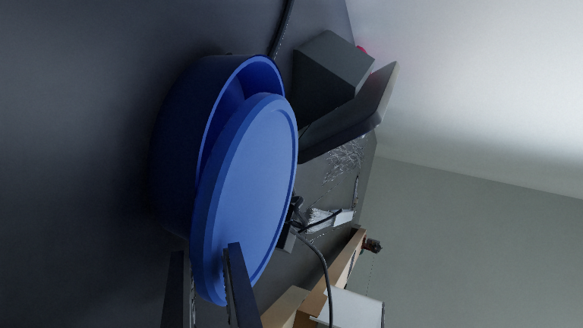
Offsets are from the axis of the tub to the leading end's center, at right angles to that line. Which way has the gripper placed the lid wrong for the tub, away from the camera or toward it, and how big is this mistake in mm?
Away from the camera, 6.0 mm.
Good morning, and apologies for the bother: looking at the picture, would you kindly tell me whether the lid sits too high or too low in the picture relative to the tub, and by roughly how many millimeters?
Too low, by 18.3 mm
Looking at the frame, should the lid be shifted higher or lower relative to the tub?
Higher
